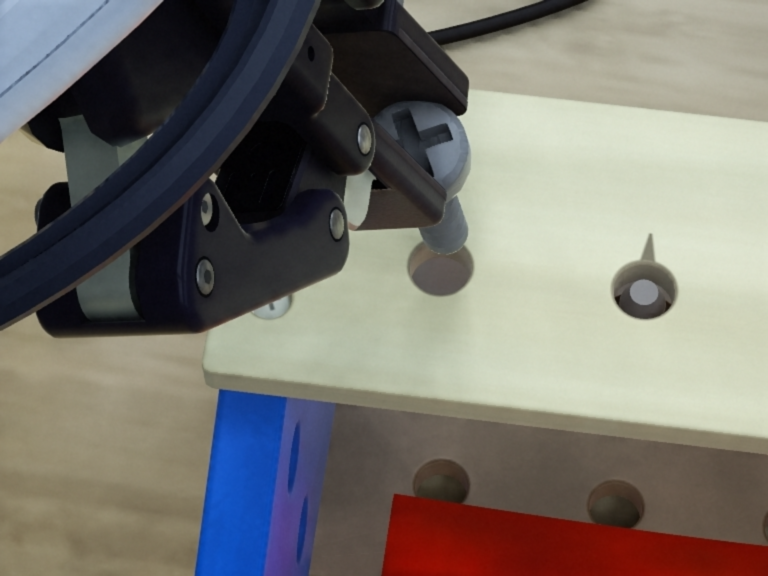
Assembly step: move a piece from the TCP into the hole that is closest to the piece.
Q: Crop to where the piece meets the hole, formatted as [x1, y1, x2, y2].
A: [370, 200, 530, 360]
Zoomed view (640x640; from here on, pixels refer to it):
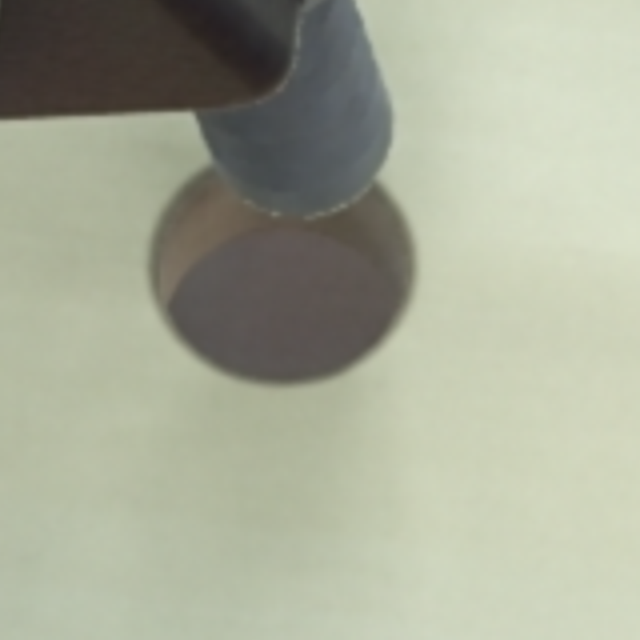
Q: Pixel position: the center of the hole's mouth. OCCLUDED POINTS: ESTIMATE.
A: x=282, y=264
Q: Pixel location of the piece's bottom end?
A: x=313, y=161
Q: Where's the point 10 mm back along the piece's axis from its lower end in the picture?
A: x=286, y=90
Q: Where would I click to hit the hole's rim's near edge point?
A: x=282, y=376
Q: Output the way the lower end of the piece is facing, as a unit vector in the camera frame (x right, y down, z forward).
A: [0.15, 0.33, 0.93]
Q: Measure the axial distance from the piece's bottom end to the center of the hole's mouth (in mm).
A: 6.6 mm
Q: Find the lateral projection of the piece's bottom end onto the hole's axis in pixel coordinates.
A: x=282, y=204
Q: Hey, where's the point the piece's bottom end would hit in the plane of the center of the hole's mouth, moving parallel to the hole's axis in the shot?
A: x=313, y=221
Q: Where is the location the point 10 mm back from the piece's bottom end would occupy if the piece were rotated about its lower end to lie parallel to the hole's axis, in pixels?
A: x=313, y=67
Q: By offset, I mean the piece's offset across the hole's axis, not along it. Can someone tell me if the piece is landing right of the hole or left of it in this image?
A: It's landing right of it.
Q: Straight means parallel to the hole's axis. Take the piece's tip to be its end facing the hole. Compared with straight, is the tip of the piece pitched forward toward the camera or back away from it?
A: The tip is pitched back away from the camera.
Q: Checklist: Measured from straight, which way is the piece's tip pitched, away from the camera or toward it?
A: The tip is pitched 6.6° away from the camera.
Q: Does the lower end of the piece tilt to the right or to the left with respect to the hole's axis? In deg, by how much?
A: Right, 7.4°
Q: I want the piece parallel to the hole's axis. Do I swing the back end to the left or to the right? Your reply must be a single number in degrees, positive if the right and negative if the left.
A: 7.4
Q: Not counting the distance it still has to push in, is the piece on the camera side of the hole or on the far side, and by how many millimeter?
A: On the far side, 2.4 mm.
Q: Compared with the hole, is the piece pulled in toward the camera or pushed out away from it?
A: Pushed out
